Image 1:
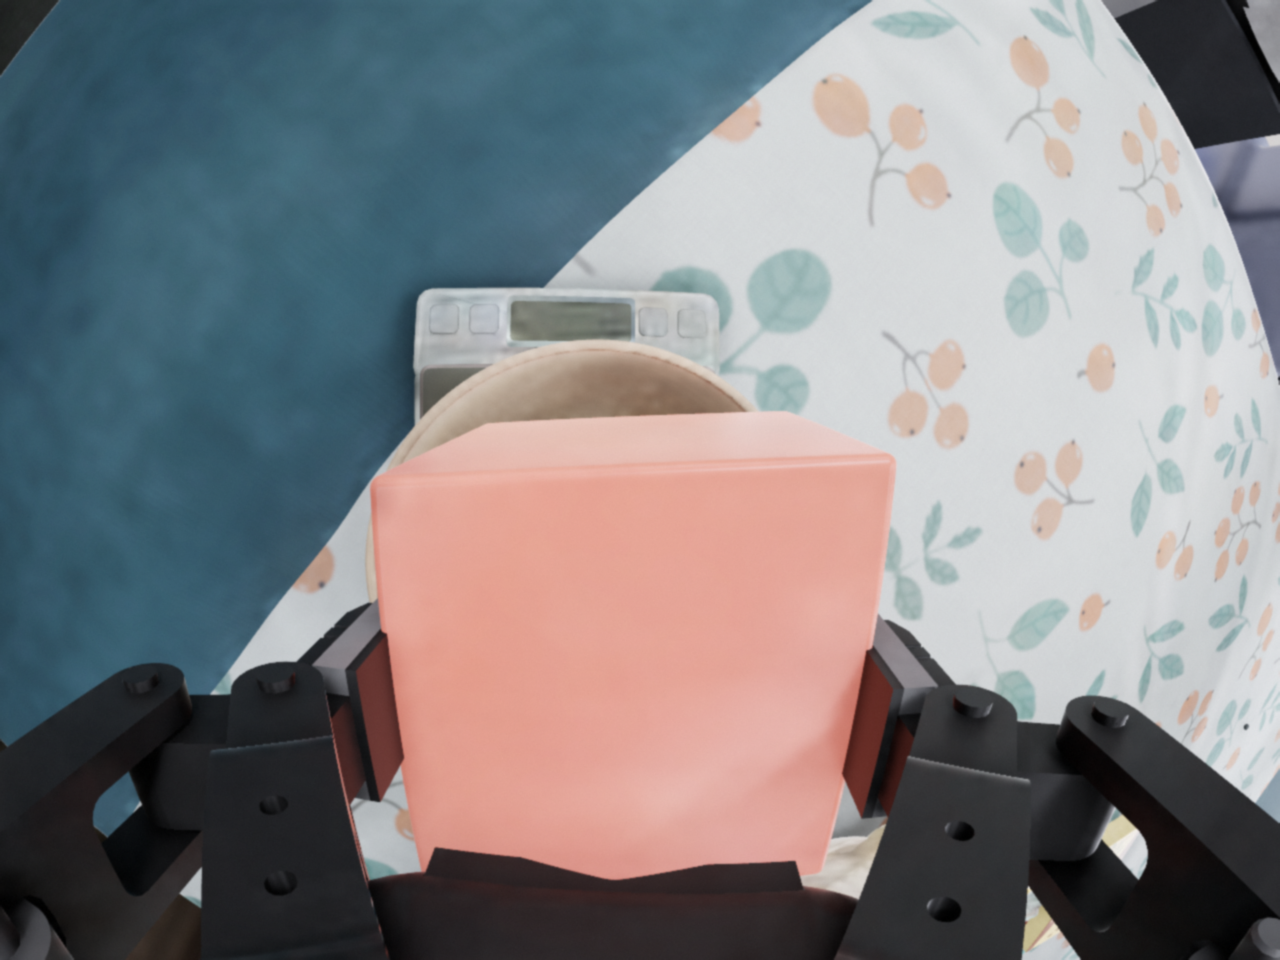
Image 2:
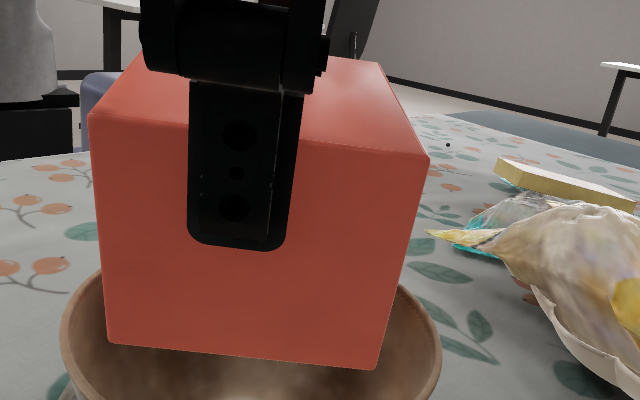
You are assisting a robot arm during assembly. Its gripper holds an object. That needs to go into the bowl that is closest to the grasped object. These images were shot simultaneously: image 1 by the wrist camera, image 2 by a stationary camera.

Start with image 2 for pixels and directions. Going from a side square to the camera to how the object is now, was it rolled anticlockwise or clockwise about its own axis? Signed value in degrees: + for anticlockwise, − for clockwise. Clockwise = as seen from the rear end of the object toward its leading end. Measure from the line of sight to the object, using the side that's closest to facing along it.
-4
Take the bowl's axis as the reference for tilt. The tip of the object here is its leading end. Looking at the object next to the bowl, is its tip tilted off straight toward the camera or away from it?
Its tip is tilted off away from the camera.
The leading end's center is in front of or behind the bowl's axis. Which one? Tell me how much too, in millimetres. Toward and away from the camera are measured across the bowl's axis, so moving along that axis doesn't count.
Behind, 8 mm
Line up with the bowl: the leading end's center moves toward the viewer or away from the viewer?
Toward
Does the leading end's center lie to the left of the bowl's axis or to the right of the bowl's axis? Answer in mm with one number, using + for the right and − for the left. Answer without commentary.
-4
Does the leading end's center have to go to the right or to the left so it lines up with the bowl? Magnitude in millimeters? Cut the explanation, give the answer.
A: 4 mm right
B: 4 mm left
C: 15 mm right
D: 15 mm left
A
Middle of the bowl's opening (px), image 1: [594, 578]
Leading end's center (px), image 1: [631, 569]
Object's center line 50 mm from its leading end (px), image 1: [626, 666]
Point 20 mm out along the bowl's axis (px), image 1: [603, 608]
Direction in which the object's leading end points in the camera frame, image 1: [0.00, -0.19, 0.98]
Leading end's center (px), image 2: [250, 276]
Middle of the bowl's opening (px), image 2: [259, 311]
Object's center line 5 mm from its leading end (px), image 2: [251, 264]
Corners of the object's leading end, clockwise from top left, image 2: [160, 206], [360, 230], [373, 373], [88, 343]
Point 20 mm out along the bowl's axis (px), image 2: [266, 256]
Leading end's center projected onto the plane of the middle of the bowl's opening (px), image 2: [248, 296]
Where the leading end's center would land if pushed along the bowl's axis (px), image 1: [626, 559]
